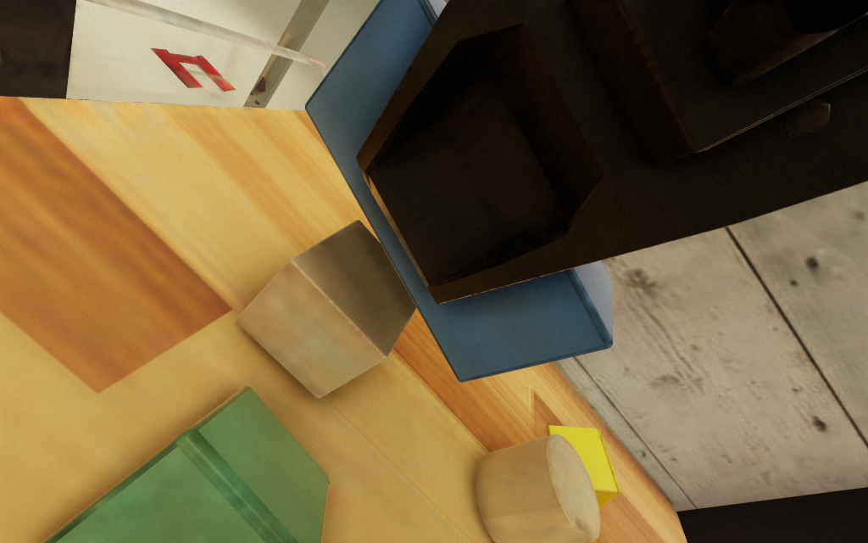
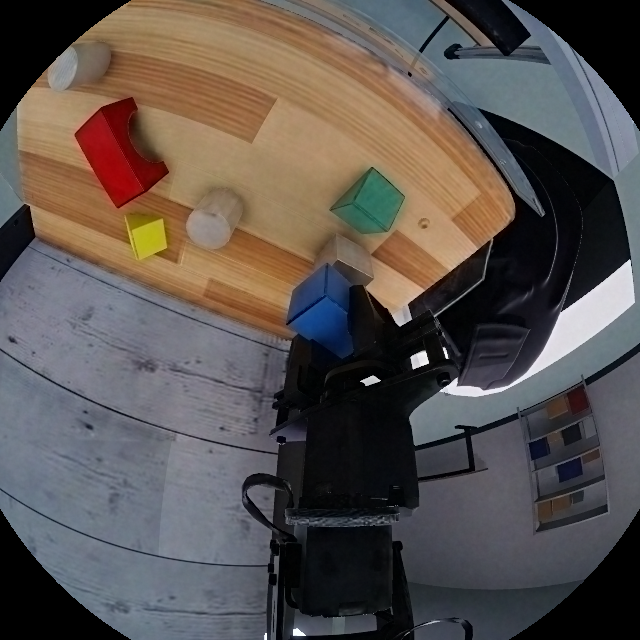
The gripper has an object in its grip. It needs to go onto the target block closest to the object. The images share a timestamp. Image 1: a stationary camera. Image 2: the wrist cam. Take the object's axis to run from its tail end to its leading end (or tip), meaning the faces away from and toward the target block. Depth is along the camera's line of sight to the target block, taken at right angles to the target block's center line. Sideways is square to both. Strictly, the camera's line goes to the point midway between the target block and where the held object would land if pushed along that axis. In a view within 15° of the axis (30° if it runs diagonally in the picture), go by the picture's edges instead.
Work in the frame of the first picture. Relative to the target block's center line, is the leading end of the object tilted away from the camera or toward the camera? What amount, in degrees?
away, 6 degrees
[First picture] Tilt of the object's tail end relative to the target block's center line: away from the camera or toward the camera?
toward
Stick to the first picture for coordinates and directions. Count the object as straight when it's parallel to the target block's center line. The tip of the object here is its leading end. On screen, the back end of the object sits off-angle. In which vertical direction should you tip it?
Up
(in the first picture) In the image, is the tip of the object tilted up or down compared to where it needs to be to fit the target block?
up
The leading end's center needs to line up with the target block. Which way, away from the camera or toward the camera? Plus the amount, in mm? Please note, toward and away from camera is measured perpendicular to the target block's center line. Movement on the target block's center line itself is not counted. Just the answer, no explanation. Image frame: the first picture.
toward, 1.2 mm
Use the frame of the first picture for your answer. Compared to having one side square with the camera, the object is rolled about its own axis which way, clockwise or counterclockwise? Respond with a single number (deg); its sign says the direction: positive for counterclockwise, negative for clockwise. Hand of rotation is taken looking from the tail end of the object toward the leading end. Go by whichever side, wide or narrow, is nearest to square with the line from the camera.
-7
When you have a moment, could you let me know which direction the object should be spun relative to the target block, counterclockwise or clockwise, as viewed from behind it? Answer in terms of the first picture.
Counterclockwise
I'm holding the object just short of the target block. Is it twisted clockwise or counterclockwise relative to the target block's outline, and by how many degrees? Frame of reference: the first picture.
Clockwise, 13 degrees.
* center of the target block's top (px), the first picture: (371, 279)
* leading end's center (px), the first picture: (419, 233)
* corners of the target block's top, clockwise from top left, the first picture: (288, 258), (358, 216), (427, 293), (388, 361)
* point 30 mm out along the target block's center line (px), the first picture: (461, 206)
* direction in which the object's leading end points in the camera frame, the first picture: [-0.73, 0.39, 0.56]
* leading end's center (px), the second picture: (344, 306)
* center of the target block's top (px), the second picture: (343, 283)
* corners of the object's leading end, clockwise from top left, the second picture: (291, 290), (327, 261), (391, 320), (357, 340)
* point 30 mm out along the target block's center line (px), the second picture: (344, 320)
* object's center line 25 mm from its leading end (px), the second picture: (345, 336)
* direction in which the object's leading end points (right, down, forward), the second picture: [0.04, -0.70, 0.71]
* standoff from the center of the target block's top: 18.0 mm
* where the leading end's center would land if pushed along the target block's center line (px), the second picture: (343, 285)
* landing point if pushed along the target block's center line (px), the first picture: (370, 274)
